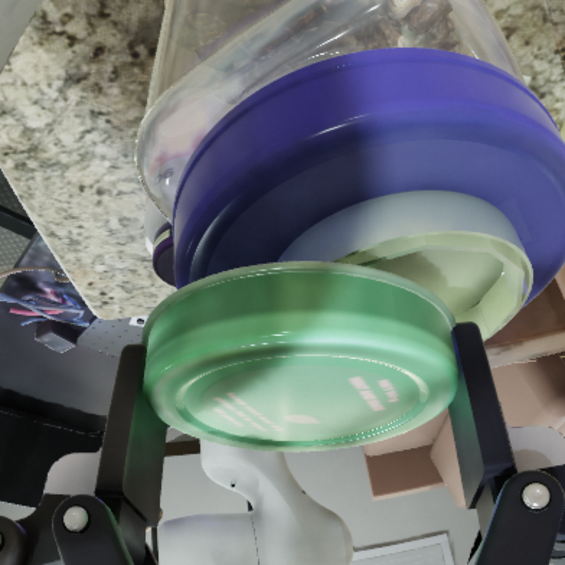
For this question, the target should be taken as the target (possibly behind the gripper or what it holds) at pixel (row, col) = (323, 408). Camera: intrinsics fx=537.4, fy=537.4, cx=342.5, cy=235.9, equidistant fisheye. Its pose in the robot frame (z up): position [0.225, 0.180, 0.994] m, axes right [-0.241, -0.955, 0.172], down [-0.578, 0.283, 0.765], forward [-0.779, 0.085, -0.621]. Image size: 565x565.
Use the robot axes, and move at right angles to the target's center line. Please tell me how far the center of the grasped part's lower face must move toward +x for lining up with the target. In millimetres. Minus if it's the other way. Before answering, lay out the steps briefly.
Move to the right ≈ 26.9 mm, along [-0.13, -0.99, 0.00]
Move further from the camera ≈ 8.2 mm, along [-0.99, 0.13, 0.00]
x: 26.9 × -0.13 + 8.2 × -0.99 = -11.6 mm
Answer: -11.6

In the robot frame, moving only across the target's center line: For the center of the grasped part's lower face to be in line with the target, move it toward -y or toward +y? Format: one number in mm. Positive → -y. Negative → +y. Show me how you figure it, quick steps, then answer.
Move to the right ≈ 26.9 mm, along [-0.13, -0.99, 0.00]
Move further from the camera ≈ 8.2 mm, along [-0.99, 0.13, 0.00]
y: 26.9 × -0.99 + 8.2 × 0.13 = -25.6 mm
Answer: +25.6

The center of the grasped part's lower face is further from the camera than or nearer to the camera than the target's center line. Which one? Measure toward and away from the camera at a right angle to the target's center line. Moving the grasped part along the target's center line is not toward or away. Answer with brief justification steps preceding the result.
Leading end at [300, 352], target at [408, 323]
Gap along the axis ≈ 5.8 mm
Pushed straight on, it lands at [296, 330]
Its miss has a component of 16.1 px nearer to the camera
Scale that way ≈ 1.97 px/mm
Offset = 16.1 / 1.97 = 8.2 mm
Answer: nearer

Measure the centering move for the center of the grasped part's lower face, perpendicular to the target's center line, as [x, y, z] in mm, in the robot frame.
[-11.5, -25.7, 0.0]

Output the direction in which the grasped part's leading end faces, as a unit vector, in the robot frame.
[-0.02, -0.10, -0.99]

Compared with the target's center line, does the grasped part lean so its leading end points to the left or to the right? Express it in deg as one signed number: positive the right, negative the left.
+6

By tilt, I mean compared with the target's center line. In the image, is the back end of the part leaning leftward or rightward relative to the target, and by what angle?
Leftward, 6°

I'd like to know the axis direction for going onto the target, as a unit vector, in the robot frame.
[0.00, 0.00, -1.00]
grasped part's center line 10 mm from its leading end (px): [301, 391]
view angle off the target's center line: 62°
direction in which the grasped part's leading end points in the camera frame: [-0.07, -0.78, 0.62]
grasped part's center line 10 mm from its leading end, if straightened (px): [306, 391]
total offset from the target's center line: 28.2 mm
